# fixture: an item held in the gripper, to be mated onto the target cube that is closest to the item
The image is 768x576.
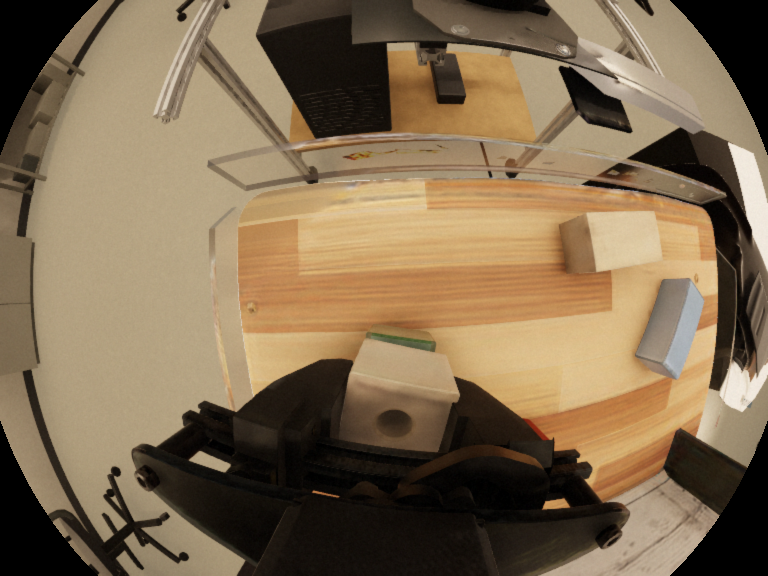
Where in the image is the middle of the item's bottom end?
(397, 380)
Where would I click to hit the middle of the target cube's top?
(396, 371)
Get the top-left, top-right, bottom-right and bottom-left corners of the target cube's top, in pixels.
(366, 331), (437, 341), (424, 407), (357, 398)
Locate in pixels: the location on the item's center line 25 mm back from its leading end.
(394, 419)
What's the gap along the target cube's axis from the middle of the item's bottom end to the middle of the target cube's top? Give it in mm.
11 mm
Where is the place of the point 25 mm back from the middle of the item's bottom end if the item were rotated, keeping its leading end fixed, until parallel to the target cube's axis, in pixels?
(396, 408)
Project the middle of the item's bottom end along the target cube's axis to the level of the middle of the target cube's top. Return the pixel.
(397, 371)
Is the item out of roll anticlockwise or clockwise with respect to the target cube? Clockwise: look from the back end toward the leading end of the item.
clockwise
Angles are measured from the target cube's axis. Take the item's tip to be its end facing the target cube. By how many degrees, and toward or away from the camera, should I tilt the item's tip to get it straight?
9 degrees, away from the camera.
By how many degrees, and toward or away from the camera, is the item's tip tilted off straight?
9 degrees, toward the camera.
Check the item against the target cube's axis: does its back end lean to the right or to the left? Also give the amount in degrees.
left, 1 deg
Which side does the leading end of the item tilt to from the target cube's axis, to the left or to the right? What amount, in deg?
right, 1 deg
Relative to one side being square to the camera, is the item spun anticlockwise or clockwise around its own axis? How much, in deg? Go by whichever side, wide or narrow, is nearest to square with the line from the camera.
clockwise, 9 deg
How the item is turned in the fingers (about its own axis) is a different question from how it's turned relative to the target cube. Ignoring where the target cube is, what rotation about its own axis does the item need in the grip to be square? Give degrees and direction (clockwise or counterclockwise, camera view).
5° counterclockwise
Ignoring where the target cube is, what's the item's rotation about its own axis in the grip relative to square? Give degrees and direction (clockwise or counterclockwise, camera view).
5° clockwise
